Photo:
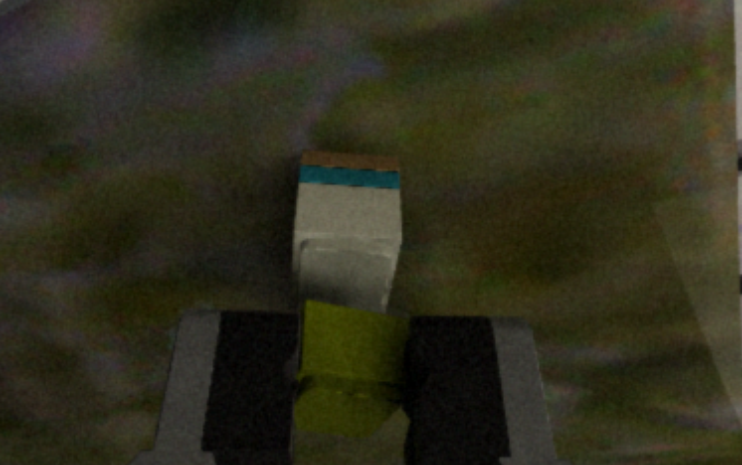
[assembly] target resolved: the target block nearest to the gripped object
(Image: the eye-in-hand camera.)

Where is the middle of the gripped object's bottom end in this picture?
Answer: [340, 334]

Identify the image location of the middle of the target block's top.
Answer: [340, 293]

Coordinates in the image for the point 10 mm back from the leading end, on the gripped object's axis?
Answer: [339, 404]

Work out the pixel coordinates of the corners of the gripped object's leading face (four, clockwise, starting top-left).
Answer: [305, 298], [412, 318], [371, 365], [274, 348]

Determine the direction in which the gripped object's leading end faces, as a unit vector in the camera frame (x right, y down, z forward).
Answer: [0.00, -0.69, 0.73]

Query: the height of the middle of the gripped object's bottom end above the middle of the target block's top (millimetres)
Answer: 7.0

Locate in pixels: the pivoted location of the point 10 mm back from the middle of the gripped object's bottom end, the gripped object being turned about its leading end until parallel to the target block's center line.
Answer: [338, 402]

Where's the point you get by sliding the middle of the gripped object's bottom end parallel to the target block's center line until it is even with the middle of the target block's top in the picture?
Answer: [342, 292]

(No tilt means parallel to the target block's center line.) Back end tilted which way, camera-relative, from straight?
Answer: Away from the camera.

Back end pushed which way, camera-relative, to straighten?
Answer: Toward the camera.

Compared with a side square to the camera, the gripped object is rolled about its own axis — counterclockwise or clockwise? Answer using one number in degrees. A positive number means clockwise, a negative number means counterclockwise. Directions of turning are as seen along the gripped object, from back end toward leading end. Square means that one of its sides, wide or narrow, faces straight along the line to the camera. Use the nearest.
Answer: 19

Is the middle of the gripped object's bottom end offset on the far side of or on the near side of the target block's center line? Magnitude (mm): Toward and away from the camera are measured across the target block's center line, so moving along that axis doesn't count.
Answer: 0.2 mm to the near side

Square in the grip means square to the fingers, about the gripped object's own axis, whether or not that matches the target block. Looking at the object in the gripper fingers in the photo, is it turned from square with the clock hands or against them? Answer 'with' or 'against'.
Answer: with

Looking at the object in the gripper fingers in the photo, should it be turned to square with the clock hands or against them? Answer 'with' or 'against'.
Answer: against

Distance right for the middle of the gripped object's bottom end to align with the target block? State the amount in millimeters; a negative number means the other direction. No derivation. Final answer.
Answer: -0.2

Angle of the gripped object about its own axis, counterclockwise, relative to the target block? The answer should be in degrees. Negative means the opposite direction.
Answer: -15

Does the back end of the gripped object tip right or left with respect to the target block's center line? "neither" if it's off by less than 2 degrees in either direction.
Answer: neither

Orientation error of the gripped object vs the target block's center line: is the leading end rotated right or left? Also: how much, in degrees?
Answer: 1 degree left
